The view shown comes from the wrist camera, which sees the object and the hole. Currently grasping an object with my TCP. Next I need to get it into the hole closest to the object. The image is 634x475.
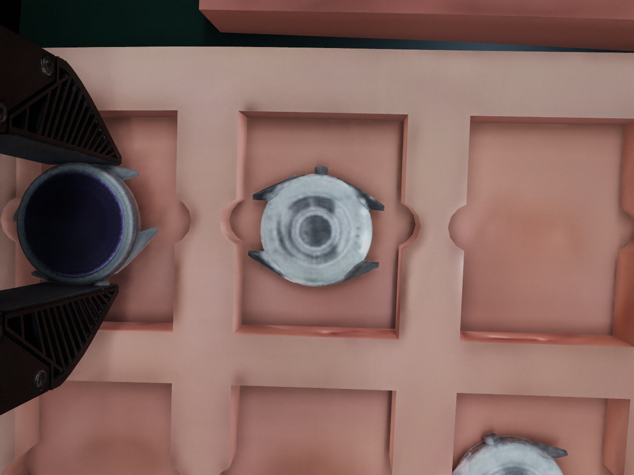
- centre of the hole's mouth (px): (95, 222)
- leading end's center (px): (88, 224)
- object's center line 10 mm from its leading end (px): (73, 223)
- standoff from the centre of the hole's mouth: 3.5 mm
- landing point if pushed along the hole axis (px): (93, 223)

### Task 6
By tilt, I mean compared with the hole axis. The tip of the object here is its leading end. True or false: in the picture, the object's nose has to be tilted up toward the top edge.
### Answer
True

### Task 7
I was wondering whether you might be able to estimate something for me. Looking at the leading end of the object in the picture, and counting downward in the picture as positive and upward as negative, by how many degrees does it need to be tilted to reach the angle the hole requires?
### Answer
-4°

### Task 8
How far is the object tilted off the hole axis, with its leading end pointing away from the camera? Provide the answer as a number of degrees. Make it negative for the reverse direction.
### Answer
-1

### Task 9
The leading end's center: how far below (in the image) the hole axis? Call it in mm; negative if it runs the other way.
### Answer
0.4
